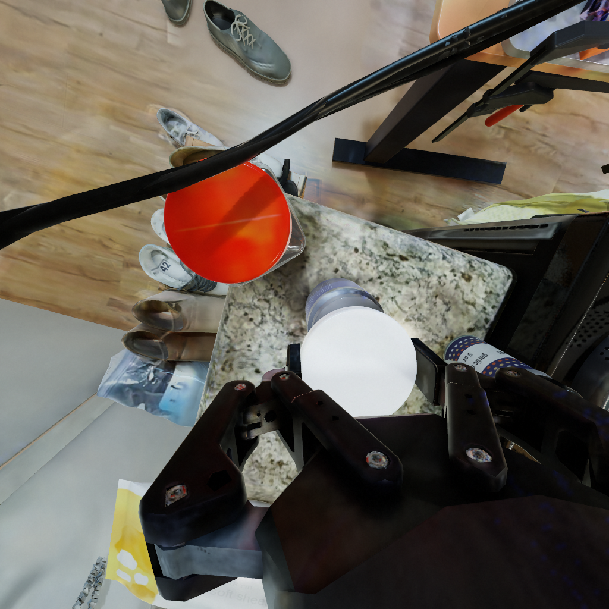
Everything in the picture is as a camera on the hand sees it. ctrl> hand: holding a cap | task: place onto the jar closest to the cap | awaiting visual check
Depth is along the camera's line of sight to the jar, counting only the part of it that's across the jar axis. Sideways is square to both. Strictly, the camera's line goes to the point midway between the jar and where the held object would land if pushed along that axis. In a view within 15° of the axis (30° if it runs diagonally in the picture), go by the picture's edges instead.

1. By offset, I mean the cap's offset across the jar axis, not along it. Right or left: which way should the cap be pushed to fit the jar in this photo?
It should be pushed to the right.

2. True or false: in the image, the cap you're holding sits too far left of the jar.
True

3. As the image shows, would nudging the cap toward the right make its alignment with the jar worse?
No

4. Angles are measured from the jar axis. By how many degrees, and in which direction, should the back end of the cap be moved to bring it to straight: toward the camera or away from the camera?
10°, away from the camera

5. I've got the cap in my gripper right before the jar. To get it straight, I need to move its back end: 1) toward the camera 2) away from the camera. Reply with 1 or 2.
2

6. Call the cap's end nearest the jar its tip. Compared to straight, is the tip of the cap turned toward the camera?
No
